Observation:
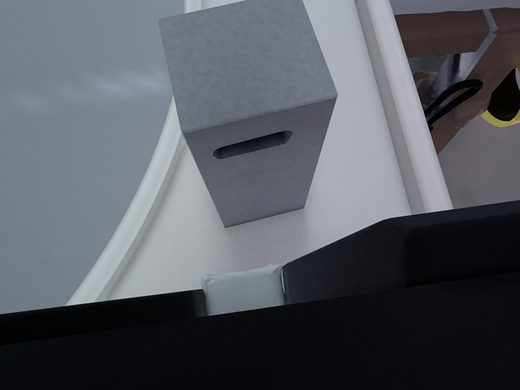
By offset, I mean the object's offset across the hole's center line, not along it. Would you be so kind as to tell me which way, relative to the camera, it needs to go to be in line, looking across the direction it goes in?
Toward the camera
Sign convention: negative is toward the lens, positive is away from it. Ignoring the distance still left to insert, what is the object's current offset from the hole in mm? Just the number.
2
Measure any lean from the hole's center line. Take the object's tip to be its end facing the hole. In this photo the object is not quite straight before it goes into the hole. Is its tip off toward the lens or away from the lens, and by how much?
Toward the lens, 6°
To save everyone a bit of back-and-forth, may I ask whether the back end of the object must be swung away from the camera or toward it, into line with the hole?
Toward
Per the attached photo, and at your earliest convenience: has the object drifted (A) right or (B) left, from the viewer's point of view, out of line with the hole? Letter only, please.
B
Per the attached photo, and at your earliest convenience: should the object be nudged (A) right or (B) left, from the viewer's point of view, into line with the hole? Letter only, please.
A
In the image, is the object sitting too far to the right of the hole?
No
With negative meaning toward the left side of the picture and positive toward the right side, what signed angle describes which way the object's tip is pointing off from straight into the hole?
+7°
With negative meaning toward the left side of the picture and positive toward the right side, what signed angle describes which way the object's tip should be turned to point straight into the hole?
-7°
